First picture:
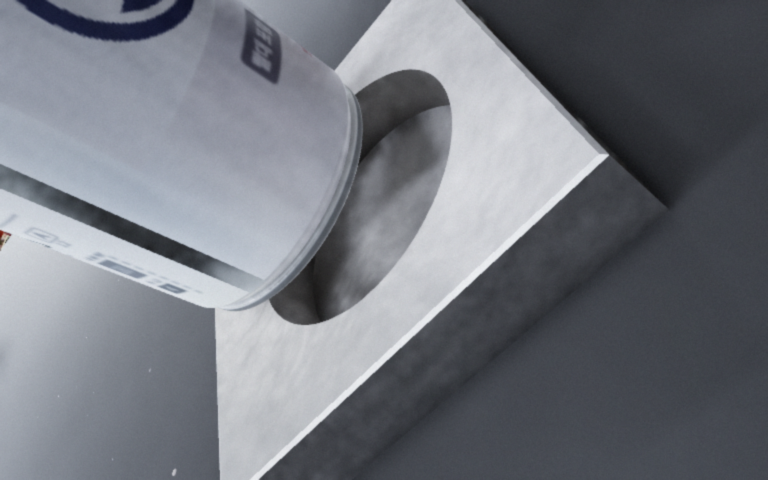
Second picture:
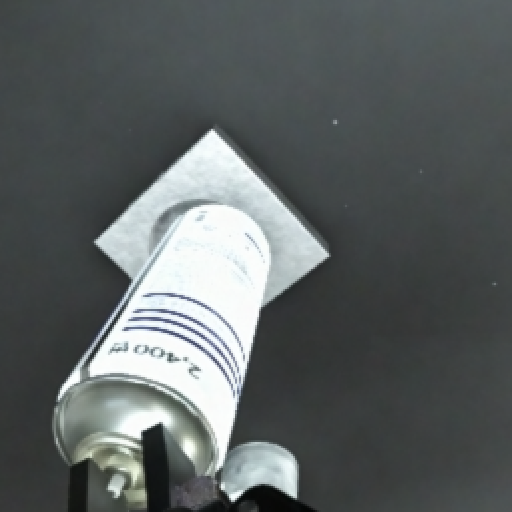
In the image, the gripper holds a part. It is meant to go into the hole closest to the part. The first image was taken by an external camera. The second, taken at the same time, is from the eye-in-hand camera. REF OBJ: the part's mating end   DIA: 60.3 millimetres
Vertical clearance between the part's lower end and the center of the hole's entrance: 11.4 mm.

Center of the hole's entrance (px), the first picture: [346, 191]
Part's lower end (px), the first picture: [276, 192]
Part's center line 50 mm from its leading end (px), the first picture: [58, 72]
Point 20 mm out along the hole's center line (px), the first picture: [275, 149]
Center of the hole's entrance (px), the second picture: [201, 250]
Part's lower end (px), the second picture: [217, 252]
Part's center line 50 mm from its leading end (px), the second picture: [200, 291]
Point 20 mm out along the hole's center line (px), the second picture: [197, 265]
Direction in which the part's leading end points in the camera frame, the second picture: [0.22, -0.43, 0.87]
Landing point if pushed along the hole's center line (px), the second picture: [219, 244]
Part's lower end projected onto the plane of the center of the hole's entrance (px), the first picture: [314, 213]
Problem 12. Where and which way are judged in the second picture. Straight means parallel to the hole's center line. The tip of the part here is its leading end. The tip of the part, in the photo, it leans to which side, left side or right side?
right
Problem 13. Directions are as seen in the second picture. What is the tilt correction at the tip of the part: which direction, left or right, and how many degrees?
Left, 4°
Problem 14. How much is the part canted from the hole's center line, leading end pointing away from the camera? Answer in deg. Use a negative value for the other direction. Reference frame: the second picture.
0
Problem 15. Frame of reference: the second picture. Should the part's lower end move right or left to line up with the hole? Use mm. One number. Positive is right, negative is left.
-9.2
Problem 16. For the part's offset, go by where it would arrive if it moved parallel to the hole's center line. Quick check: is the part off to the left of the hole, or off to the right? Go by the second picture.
It's off to the right.
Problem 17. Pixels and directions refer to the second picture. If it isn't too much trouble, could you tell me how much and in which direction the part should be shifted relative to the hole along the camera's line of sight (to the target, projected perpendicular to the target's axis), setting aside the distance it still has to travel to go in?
7.3 mm away from the camera
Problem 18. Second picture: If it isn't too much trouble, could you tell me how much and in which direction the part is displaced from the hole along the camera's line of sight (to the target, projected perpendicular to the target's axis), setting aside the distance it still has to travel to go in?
7.3 mm toward the camera
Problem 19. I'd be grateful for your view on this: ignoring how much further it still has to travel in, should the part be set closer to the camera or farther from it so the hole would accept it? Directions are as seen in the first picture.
closer
